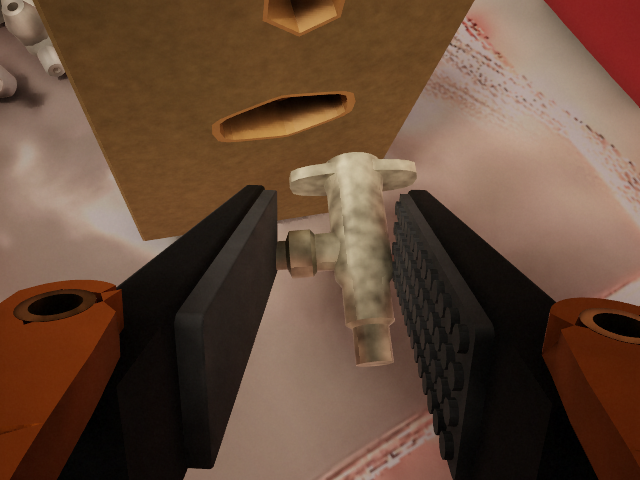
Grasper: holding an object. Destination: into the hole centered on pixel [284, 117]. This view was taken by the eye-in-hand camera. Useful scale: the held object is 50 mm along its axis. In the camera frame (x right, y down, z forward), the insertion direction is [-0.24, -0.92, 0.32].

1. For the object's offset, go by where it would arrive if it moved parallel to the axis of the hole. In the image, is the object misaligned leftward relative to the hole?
No
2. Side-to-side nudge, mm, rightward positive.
-13.1 mm
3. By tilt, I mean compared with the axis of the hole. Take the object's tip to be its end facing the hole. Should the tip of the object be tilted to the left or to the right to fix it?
The tip should be tilted to the left.
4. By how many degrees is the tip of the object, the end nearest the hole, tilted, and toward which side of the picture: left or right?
8.9° to the right
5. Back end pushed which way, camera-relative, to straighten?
Away from the camera.
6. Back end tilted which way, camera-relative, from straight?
Toward the camera.
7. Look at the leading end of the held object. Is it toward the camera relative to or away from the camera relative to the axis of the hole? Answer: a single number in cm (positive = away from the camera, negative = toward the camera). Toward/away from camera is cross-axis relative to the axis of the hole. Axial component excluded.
0.69
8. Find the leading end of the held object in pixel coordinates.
[351, 168]
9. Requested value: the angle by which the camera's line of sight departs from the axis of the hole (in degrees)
56.1°
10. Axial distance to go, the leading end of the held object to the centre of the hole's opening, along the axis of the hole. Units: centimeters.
1.57 cm
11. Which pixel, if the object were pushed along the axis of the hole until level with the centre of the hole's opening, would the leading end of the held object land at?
[336, 117]
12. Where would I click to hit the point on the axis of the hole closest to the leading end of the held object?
[298, 170]
